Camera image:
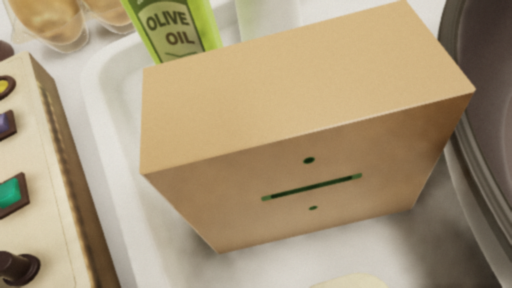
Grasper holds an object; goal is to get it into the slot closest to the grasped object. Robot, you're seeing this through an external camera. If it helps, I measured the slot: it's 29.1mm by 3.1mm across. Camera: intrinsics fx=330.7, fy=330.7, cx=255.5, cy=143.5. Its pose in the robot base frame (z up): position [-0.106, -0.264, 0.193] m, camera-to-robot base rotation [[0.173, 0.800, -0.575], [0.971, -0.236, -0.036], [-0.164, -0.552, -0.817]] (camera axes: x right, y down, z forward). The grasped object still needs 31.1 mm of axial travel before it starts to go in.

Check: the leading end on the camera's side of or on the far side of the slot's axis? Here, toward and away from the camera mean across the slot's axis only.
camera's side
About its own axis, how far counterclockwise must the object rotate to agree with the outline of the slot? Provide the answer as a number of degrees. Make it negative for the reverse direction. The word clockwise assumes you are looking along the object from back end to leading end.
-11
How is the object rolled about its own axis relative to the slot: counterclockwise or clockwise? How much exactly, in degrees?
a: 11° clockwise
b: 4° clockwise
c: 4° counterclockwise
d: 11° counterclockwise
d
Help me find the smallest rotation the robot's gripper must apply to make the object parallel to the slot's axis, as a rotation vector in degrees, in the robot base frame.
[0, 7, 0]
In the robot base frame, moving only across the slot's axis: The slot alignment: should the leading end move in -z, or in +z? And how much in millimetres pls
-z, 1.9 mm
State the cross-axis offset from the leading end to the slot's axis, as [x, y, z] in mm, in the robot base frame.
[0.0, 1.8, -1.9]
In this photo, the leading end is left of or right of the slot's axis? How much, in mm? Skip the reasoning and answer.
left, 1.6 mm
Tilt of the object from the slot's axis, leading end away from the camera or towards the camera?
away
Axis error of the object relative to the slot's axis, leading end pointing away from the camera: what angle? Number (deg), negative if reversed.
+7
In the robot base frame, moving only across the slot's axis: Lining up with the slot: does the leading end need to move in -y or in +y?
+y
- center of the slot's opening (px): (311, 187)
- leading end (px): (334, 279)
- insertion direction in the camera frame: [-0.17, -0.80, 0.58]
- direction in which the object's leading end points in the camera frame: [-0.15, -0.73, 0.67]
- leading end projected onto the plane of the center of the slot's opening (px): (306, 186)
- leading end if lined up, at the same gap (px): (339, 279)
